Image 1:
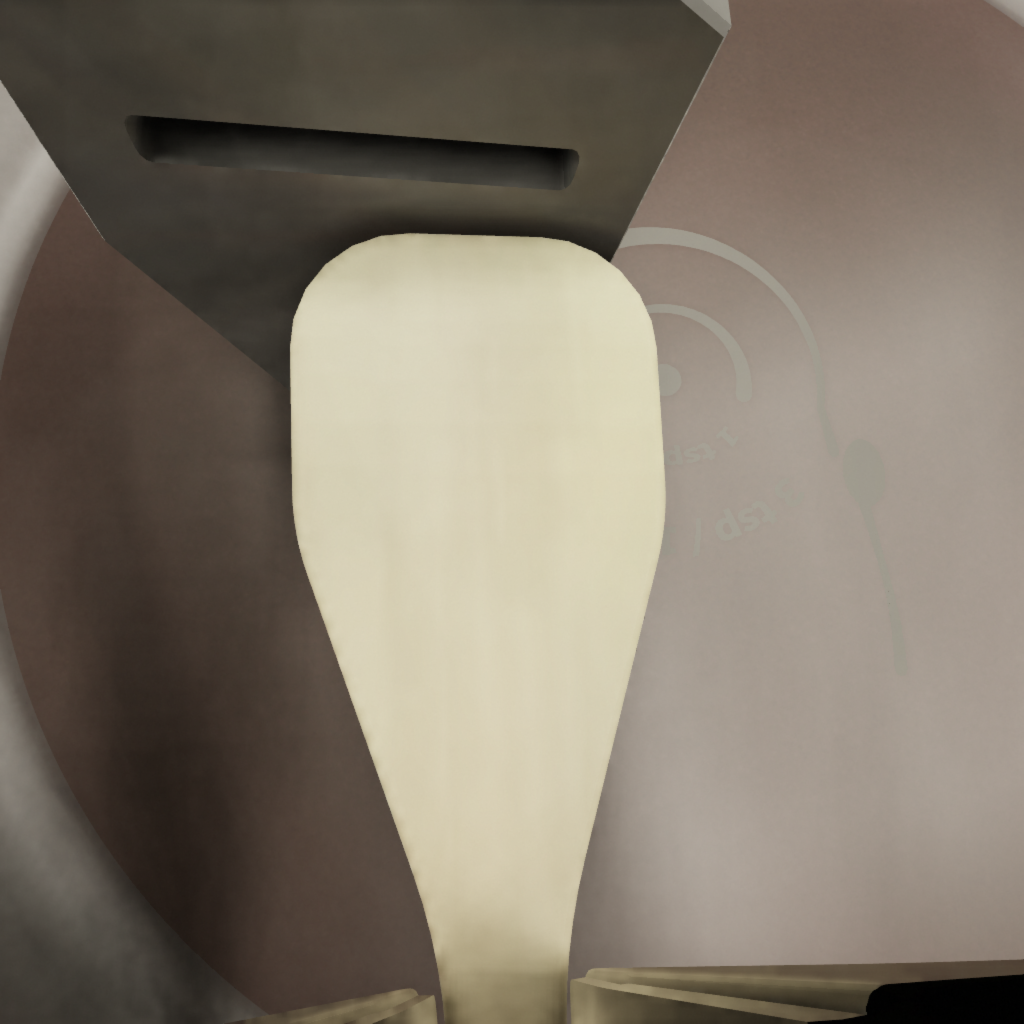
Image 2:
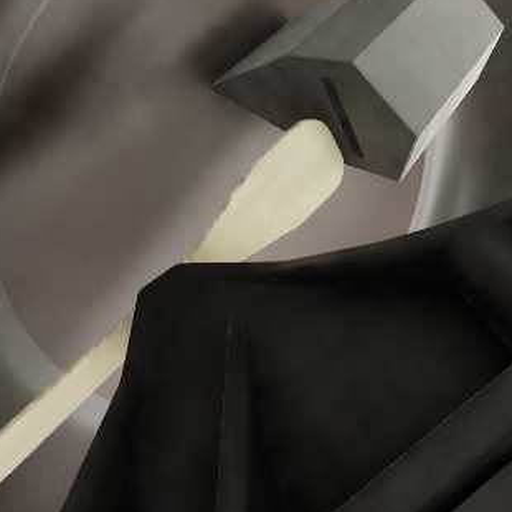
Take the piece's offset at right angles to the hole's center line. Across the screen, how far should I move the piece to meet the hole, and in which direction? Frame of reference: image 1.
8.1 mm to the left
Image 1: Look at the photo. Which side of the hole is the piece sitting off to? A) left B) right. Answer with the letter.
B
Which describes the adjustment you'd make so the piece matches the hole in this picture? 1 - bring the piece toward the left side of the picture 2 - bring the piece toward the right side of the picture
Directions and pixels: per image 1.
1
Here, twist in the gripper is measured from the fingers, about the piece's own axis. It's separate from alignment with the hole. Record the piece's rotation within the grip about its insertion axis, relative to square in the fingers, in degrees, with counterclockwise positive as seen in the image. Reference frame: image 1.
-6°
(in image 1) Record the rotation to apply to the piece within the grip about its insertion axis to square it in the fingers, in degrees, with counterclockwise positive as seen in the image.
+6°
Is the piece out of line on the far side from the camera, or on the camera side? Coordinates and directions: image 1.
On the far side from the camera, 6.1 mm.
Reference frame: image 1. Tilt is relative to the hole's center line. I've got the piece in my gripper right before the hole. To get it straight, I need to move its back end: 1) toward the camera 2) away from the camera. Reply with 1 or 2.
1
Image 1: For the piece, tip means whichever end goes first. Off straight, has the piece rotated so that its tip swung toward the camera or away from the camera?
Toward the camera
